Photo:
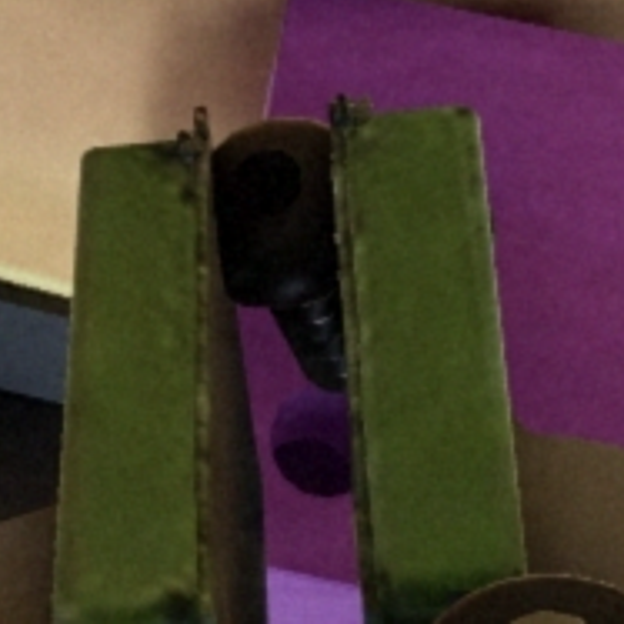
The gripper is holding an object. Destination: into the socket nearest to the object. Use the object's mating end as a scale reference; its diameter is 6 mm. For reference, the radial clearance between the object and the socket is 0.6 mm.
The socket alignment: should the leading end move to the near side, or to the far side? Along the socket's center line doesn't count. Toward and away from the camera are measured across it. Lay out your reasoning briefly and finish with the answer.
Leading end at [349, 351], socket at [324, 440]
Gap along the axis ≈ 25.5 mm
Pushed straight in, it lands at [307, 481]
Its miss has a component of 44.7 px to the near side
Scale that way ≈ 15.67 px/mm
Offset = 44.7 / 15.67 = 2.9 mm
Final answer: far side

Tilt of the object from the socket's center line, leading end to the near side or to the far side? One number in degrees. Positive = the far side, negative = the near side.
-1

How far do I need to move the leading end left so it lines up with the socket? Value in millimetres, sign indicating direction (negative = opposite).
-0.2
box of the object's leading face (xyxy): [300, 302, 399, 401]
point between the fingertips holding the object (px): [290, 291]
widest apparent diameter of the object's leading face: 104 px
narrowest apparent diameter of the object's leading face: 94 px
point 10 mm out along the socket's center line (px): [340, 391]
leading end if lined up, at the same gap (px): [368, 306]
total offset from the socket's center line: 2.9 mm
